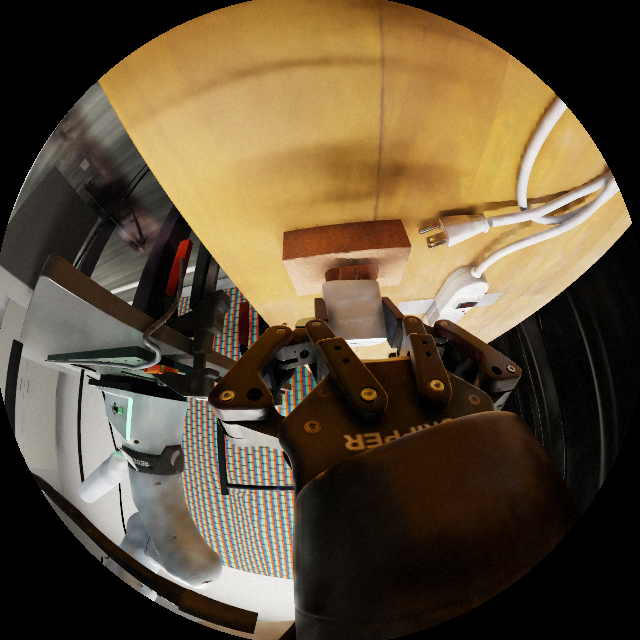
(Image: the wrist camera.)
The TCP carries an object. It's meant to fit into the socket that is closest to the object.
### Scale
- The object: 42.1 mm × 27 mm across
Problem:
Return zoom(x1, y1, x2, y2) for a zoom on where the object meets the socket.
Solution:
zoom(270, 200, 440, 370)
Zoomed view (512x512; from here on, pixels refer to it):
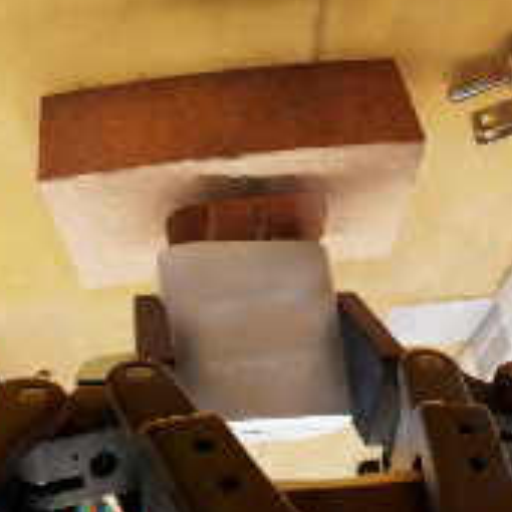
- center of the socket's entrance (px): [246, 229]
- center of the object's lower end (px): [232, 208]
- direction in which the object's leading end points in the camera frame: [-0.06, -0.96, 0.28]
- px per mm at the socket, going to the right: 3.7

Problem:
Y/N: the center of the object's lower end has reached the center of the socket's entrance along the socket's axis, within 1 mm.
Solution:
yes
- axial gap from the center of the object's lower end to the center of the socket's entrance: 0.2 mm
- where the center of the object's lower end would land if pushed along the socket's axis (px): [232, 207]

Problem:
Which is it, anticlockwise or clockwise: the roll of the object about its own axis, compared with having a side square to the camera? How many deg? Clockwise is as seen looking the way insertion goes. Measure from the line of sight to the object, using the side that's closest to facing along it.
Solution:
clockwise, 12°

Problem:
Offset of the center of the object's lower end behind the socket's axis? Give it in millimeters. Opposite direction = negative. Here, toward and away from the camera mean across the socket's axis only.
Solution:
-11.2

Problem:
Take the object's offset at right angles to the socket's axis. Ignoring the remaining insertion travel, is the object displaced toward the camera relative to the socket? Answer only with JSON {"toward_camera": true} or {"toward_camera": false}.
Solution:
{"toward_camera": true}

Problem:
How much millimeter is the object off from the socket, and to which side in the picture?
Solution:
2.7 mm to the left

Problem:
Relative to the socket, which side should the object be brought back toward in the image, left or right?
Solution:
Right

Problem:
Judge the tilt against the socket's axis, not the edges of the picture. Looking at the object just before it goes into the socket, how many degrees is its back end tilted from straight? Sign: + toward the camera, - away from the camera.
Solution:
-7°

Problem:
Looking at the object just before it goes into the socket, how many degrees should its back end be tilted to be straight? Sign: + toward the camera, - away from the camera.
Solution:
+7°

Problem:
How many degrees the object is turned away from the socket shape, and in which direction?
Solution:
9° clockwise

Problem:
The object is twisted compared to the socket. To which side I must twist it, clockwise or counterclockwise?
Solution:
Counterclockwise

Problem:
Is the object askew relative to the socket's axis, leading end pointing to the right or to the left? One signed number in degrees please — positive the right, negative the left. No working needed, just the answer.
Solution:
1
